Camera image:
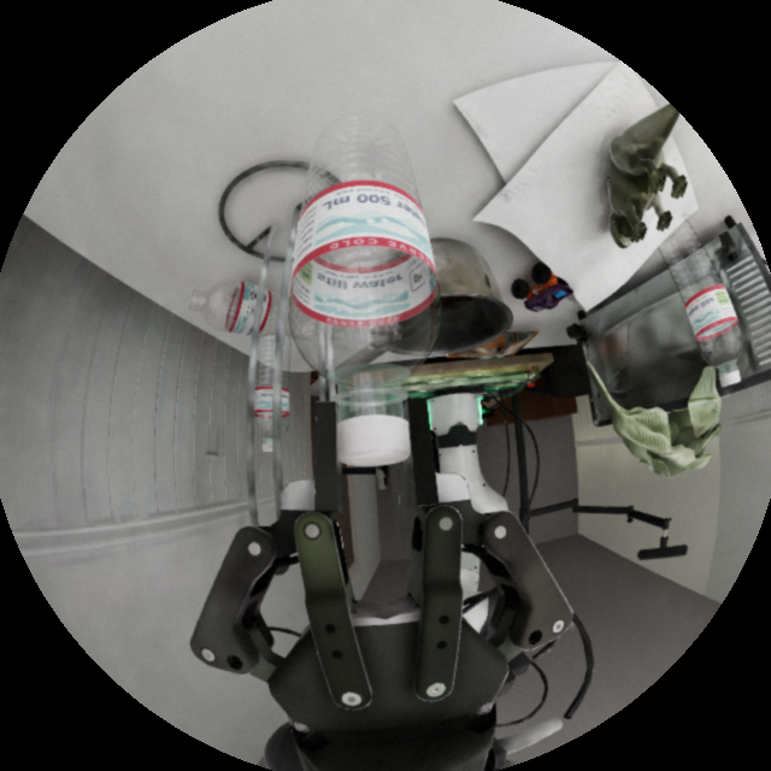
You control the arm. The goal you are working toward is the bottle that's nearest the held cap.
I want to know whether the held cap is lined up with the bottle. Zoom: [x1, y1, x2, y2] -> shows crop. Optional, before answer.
[290, 360, 450, 520]
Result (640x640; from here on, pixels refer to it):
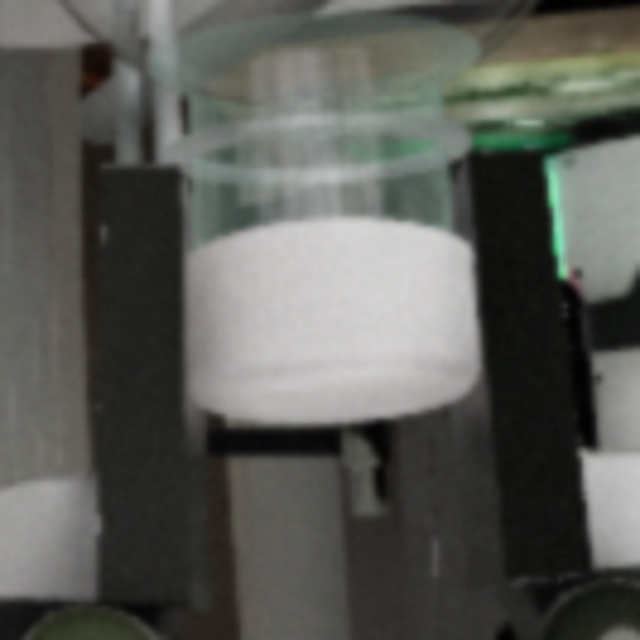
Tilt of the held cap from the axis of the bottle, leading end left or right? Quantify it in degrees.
0.3° right
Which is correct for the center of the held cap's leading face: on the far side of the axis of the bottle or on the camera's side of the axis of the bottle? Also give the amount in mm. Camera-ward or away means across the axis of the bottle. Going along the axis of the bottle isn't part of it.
Hard to tell from this view: somewhere between 5.0 mm to the camera's side and 6.0 mm to the far side. A closer look or another angle would help.
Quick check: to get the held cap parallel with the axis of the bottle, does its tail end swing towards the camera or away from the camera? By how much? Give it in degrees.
14.3° away
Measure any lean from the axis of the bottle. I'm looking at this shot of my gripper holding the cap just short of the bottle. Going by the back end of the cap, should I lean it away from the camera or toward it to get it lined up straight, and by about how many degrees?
Away from the camera, 14.3°
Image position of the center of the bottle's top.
[319, 161]
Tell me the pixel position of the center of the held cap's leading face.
[328, 275]
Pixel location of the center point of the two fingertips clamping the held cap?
[322, 202]
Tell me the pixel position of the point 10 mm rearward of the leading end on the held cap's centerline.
[334, 382]
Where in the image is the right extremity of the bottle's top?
[472, 152]
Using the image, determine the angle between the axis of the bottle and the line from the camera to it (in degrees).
79.3
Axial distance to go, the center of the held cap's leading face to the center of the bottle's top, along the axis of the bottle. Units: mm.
10.6 mm
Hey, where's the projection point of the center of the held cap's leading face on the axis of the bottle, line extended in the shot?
[325, 275]
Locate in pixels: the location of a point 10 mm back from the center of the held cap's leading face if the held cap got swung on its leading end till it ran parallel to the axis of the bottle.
[334, 385]
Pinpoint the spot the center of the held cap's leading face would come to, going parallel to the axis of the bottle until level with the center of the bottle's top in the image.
[321, 161]
